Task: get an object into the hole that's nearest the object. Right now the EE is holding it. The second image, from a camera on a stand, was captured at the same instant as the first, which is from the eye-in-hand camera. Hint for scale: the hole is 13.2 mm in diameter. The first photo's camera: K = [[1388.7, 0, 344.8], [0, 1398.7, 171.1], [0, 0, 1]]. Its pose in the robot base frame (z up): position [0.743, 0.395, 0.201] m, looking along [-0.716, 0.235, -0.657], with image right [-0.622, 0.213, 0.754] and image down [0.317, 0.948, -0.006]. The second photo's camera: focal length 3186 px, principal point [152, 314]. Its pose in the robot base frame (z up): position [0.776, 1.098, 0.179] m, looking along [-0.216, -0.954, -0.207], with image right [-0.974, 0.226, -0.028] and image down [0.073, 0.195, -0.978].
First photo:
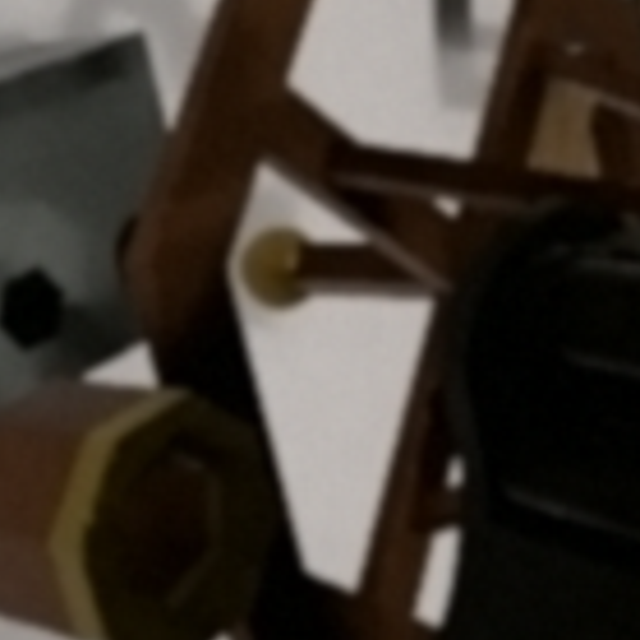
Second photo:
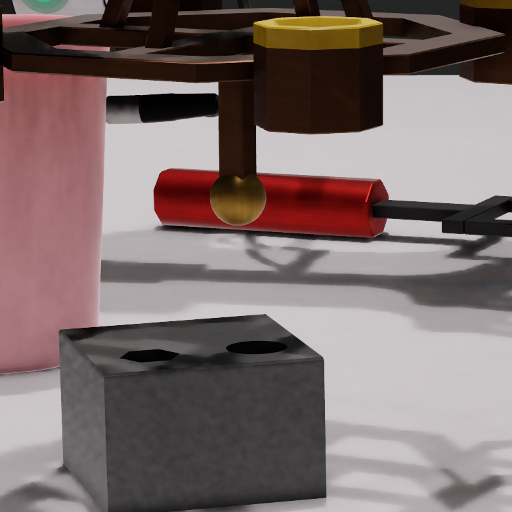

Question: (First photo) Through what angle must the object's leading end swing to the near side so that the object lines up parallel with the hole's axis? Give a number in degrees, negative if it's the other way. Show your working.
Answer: If it were straight, the object would be seen about 45° from end-on
It's seen about 46° from end-on
Its back end leans 46 - 45 = 1° to the far side, so its leading end points to the near side
Final answer: -1
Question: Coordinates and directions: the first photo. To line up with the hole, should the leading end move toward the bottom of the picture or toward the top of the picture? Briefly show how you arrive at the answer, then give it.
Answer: Leading end at [251, 267], hole at [146, 251]
Gap along the axis ≈ 26.9 mm
Pushed straight in, it lands at [131, 260]
Its miss has a component of 10.0 px toward the bottom of the picture
Scale that way ≈ 6.34 px/mm
Offset = 10.0 / 6.34 = 1.6 mm
Final answer: Up
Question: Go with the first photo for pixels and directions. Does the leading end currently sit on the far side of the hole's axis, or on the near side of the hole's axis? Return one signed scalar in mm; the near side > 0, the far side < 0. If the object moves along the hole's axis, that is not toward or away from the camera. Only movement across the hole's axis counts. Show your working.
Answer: The first photo: leading end at [251, 267], hole at [146, 251]
The second photo: leading end at [238, 225], hole at [256, 347]
Let g be the gap along the axis, d the offset away from the first photo's camera, and s the offset downward in the first photo
s ≈ 1.6 mm
In the first photo it looks 15.2 mm out along the axis: 0.65 g + 0.76 d = 15.2
In the second photo it looks 26.0 mm out along the axis: 0.98 g - 0.03 d - 0.21 s = 26.0
Solving: g = 26.8 mm, d = -2.9 mm
Final answer: 2.9
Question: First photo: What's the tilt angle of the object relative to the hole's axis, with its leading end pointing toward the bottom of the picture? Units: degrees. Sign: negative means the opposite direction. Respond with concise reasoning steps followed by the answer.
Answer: Leading end at [251, 267]
30 mm back along its center line: [414, 271]
If it were straight, that would be at [413, 276]
The difference has a component of 4.9 px toward the top of the picture
At about 7.67 px/mm, that's 4.9 / 7.67 = 0.6 mm
Its back end leans asin(0.6 / 30) = 1° that way, so its leading end points toward the bottom of the picture
Final answer: 1
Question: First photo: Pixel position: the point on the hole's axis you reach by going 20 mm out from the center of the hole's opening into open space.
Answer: [234, 255]
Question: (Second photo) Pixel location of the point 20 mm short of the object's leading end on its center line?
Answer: [237, 132]
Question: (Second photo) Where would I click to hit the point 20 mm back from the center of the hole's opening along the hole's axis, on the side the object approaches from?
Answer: [254, 255]
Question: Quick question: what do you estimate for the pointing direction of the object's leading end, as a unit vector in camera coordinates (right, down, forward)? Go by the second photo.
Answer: [0.01, 0.98, 0.19]
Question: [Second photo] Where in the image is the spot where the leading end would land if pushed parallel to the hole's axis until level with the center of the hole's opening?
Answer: [241, 348]
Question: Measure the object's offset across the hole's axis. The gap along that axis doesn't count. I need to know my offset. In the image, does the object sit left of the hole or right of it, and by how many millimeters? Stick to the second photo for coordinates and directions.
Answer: Left of it, 3.4 mm
